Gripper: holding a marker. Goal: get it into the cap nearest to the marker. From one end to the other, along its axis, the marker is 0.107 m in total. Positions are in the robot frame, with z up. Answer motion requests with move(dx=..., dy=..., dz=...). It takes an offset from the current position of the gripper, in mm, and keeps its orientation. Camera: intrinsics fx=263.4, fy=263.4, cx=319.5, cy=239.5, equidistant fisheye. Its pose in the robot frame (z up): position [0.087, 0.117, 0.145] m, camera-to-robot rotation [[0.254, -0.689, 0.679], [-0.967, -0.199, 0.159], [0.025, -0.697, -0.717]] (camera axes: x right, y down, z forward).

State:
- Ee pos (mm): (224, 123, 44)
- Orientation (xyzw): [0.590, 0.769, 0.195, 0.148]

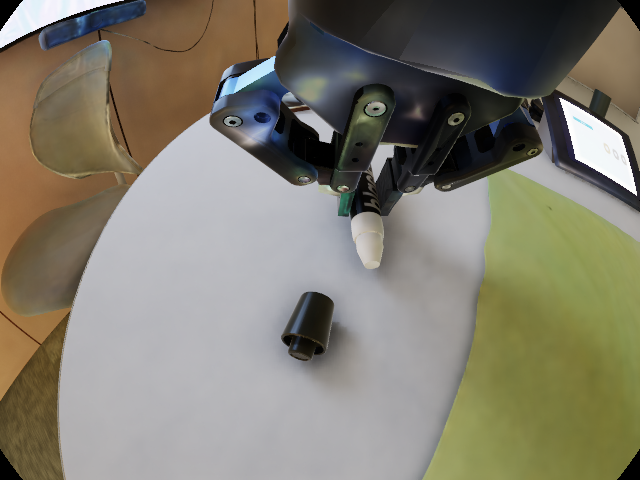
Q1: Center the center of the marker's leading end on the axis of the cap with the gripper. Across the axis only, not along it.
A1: move(dx=0, dy=22, dz=-1)
